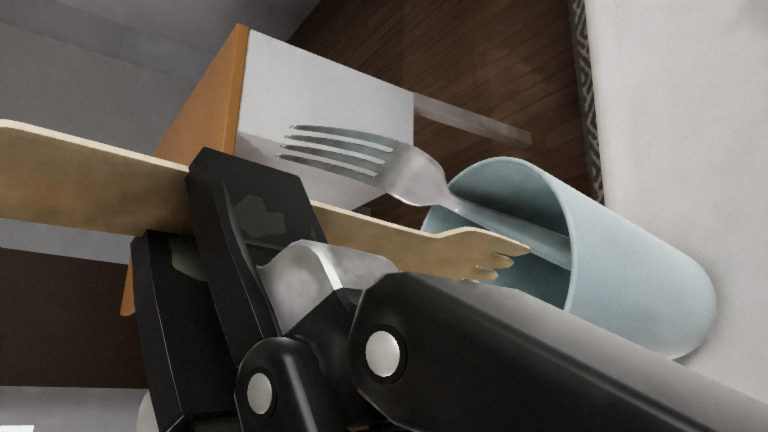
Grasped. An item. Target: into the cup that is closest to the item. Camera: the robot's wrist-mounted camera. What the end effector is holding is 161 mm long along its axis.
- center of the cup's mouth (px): (478, 268)
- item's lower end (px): (502, 270)
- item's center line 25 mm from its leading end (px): (466, 263)
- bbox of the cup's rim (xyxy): [412, 161, 570, 383]
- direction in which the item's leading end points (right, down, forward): [0.63, 0.17, 0.76]
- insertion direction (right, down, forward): [0.83, 0.19, 0.53]
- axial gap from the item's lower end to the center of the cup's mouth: 4.8 mm
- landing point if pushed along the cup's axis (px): (512, 272)
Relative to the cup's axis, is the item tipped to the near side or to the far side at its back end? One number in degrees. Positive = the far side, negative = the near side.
-18
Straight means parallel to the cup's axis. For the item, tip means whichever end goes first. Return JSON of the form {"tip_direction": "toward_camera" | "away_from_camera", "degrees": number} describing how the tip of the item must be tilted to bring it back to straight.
{"tip_direction": "toward_camera", "degrees": 18}
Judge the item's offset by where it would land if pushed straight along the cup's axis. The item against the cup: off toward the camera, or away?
toward the camera
